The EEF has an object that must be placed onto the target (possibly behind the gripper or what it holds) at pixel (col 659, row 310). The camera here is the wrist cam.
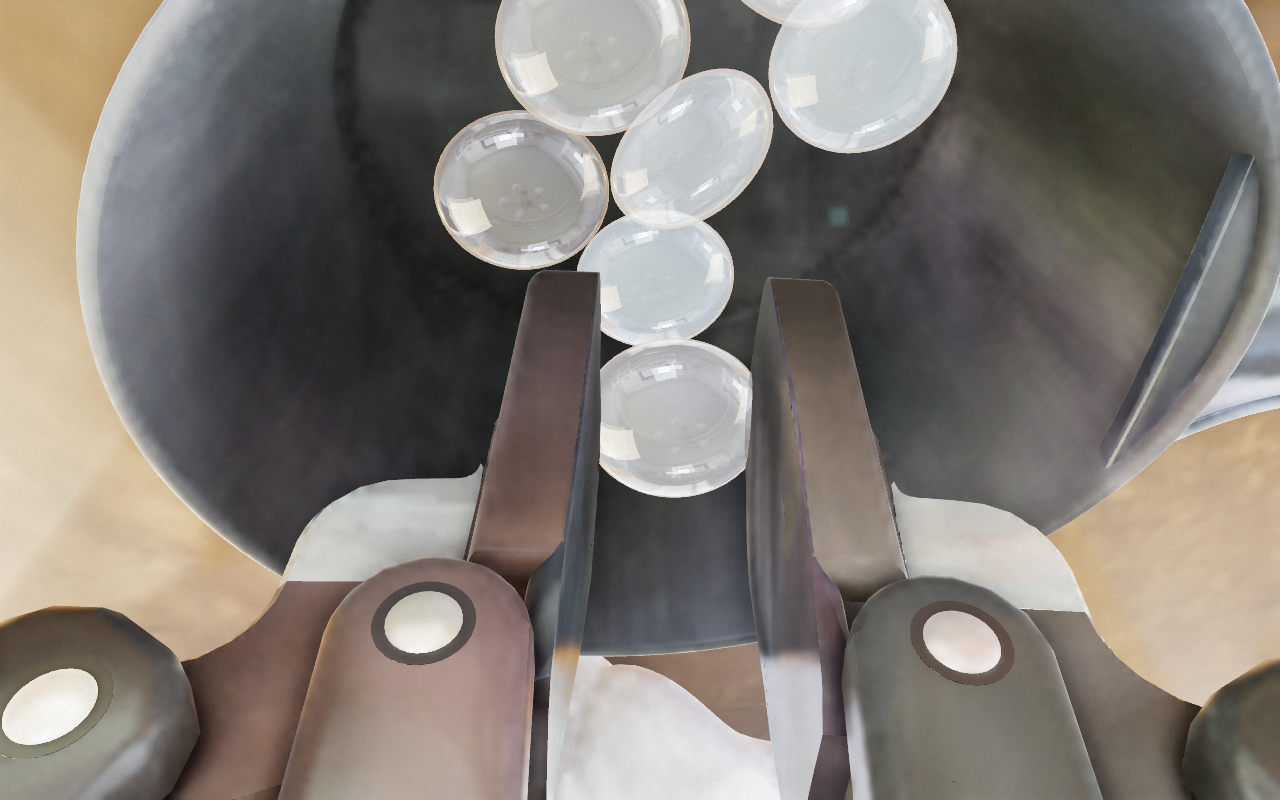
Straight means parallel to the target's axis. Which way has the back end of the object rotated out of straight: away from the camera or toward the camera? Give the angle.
Toward the camera, 9°
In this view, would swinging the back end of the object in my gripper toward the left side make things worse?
Yes
